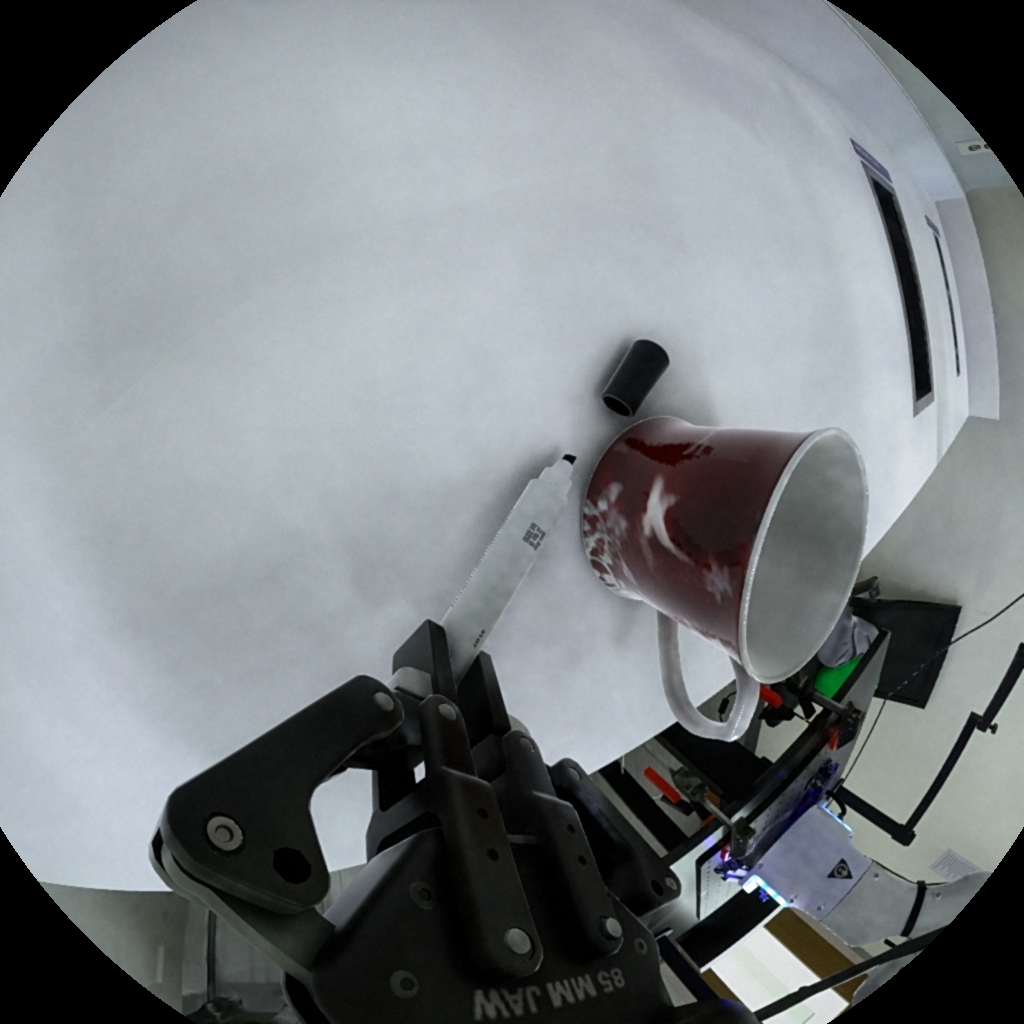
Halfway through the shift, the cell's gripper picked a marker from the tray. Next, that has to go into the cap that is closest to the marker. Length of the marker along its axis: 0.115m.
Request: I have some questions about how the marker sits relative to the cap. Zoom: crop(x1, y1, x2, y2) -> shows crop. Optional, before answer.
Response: crop(510, 330, 720, 540)
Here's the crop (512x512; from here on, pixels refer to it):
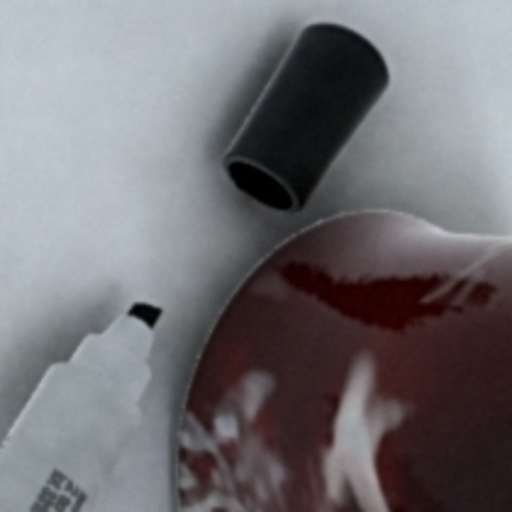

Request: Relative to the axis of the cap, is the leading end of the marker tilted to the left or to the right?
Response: Left

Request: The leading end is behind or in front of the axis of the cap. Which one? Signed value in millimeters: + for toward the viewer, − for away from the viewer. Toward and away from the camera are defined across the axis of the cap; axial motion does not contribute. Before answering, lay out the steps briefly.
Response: Leading end at (153, 303), cap at (260, 185)
Gap along the axis ≈ 30.1 mm
Pushed straight in, it lands at (248, 165)
Its miss has a component of 9.6 px toward the viewer
Scale that way ≈ 2.23 px/mm
Offset = 9.6 / 2.23 = 4.3 mm
Answer: 4.3

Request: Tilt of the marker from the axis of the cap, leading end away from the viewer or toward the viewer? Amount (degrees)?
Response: 15° away
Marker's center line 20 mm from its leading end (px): (95, 400)
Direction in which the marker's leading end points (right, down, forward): [0.51, -0.80, 0.31]
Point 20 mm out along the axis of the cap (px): (200, 274)
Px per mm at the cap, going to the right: 5.7
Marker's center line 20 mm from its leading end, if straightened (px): (84, 402)
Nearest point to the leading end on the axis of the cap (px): (167, 321)
